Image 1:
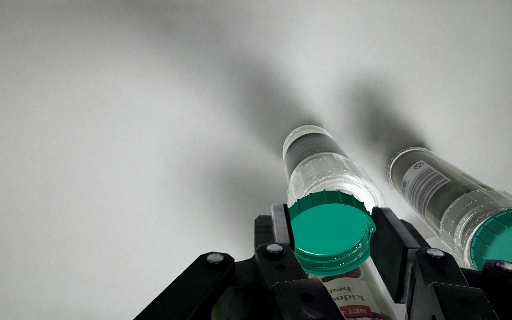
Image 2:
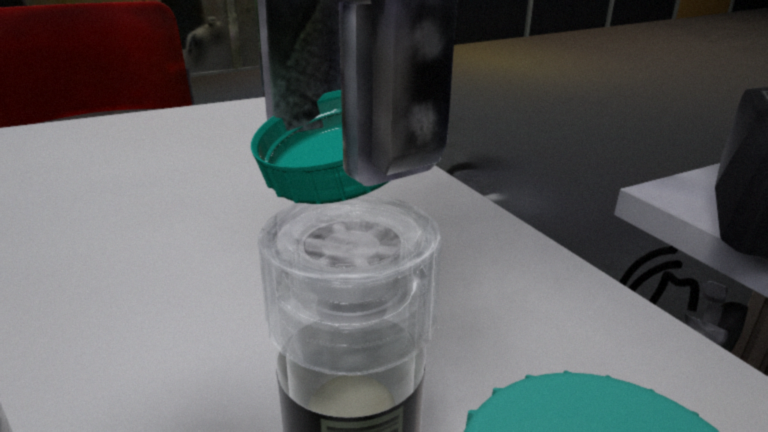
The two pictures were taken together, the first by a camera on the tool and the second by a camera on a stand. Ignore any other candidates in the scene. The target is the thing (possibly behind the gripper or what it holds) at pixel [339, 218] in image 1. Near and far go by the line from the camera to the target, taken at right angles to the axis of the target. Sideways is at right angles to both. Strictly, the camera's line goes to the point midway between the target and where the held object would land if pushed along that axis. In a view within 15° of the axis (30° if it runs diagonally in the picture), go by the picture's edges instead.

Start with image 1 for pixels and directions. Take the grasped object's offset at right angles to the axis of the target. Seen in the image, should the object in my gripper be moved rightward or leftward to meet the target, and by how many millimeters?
Rightward, 6.9 mm
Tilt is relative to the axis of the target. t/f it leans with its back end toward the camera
false
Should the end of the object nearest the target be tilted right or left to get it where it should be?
left
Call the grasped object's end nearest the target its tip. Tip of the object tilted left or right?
Right
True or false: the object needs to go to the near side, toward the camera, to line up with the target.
False
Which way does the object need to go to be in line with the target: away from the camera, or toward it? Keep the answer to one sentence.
It needs to go away from the camera.
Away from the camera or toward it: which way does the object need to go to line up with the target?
away
